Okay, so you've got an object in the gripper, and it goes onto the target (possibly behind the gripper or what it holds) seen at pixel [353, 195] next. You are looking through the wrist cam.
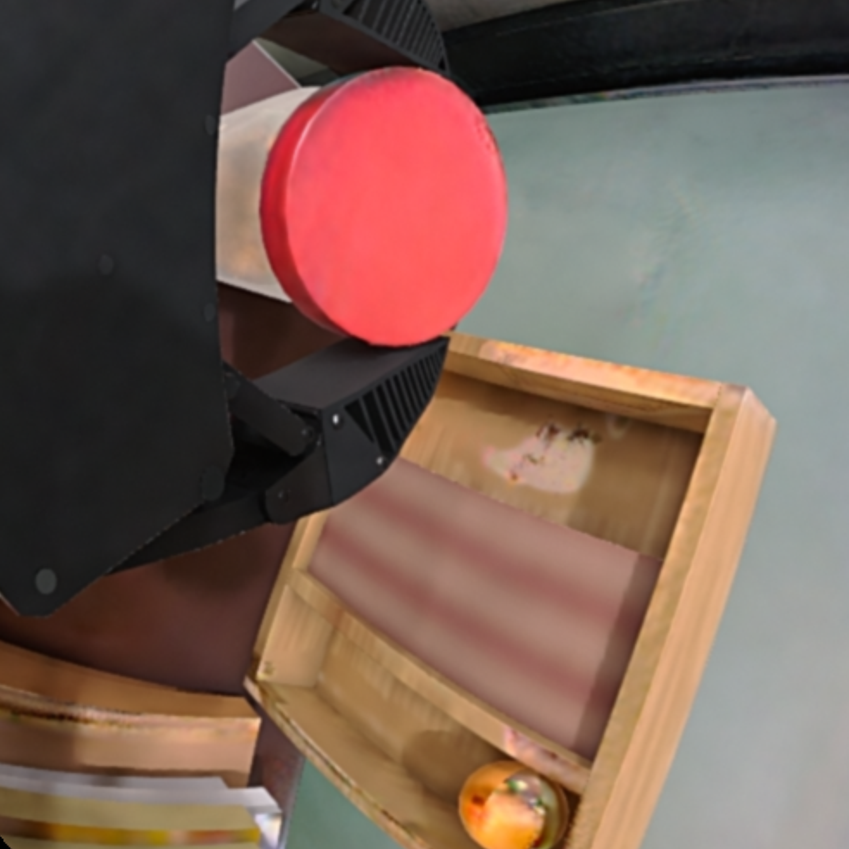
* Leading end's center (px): [378, 206]
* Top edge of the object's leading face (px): [383, 74]
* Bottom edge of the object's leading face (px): [382, 337]
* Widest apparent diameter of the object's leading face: 265 px
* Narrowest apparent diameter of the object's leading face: 214 px
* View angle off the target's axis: 31°
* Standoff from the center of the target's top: 20.3 mm
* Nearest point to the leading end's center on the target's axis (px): [390, 194]
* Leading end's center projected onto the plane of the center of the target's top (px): [342, 205]
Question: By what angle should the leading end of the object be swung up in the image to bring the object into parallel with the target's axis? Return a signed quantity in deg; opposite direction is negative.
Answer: 0
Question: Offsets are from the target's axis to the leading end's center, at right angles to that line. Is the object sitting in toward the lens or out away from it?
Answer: in
